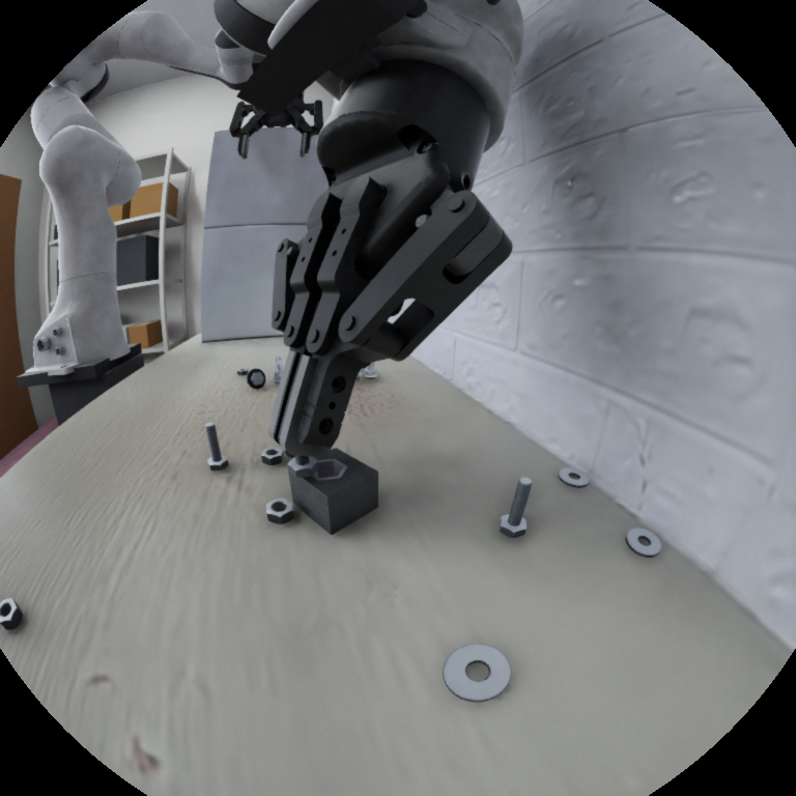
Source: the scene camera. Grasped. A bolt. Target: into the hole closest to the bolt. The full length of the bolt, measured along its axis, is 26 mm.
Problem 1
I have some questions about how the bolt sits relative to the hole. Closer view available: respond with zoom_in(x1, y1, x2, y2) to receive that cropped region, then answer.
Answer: zoom_in(240, 390, 370, 520)
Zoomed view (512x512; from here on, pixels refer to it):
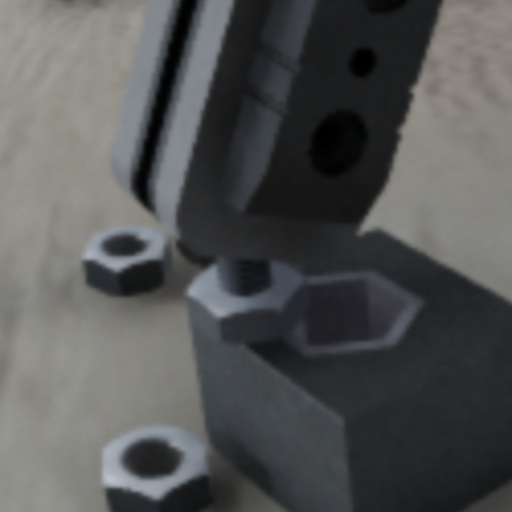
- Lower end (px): (250, 315)
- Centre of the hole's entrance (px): (340, 311)
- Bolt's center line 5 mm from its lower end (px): (245, 276)
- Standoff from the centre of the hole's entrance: 1.7 mm
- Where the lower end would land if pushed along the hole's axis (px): (251, 329)
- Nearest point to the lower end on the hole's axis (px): (340, 297)
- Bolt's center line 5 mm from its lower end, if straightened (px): (245, 276)
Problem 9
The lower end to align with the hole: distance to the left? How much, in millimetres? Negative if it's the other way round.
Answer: -10.1
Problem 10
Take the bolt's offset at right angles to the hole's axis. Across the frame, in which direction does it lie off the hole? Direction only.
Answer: left
